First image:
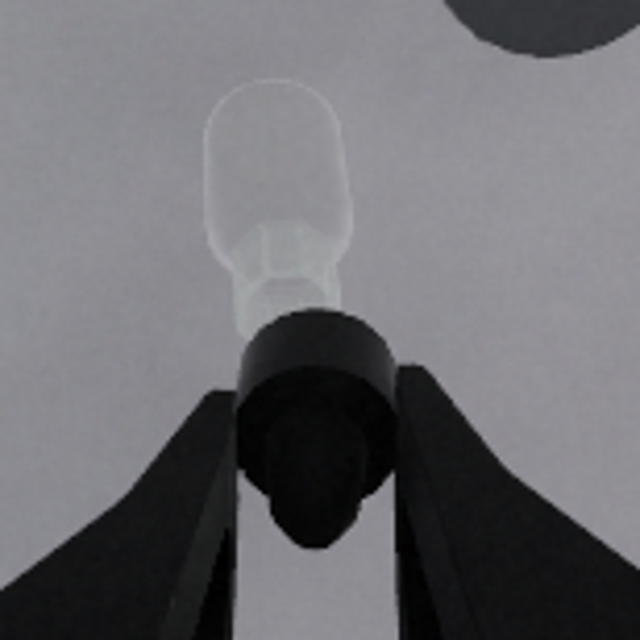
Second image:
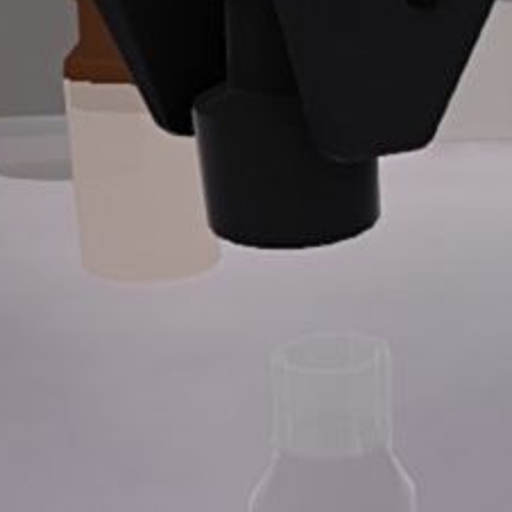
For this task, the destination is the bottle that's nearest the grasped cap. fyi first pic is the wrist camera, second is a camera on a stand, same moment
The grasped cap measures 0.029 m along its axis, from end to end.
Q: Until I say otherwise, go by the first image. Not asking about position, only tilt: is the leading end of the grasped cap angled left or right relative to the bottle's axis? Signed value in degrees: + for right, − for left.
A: 3
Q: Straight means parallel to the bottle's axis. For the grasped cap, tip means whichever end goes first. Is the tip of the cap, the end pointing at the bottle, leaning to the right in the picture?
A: Yes
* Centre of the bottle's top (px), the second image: (331, 351)
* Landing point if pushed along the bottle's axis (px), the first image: (308, 295)
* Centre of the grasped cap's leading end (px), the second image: (296, 216)
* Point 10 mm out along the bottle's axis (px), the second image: (330, 269)
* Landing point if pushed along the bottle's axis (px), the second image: (300, 352)
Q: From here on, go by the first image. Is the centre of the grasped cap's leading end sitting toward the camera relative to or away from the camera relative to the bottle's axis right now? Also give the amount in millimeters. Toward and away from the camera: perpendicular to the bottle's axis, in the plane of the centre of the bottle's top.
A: Toward, 2.3 mm
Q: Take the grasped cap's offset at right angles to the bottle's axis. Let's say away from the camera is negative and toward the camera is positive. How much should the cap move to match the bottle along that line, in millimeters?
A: -2.3 mm
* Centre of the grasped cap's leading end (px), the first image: (317, 378)
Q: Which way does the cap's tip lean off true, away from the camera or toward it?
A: Away
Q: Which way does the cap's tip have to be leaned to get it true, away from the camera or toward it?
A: Toward
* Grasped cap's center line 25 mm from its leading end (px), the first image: (317, 503)
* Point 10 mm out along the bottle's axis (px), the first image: (293, 362)
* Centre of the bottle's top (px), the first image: (288, 311)
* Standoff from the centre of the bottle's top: 16.3 mm
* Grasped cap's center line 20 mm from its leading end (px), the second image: (278, 32)
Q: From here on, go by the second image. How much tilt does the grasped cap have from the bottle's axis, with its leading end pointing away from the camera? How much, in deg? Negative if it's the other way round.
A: 9
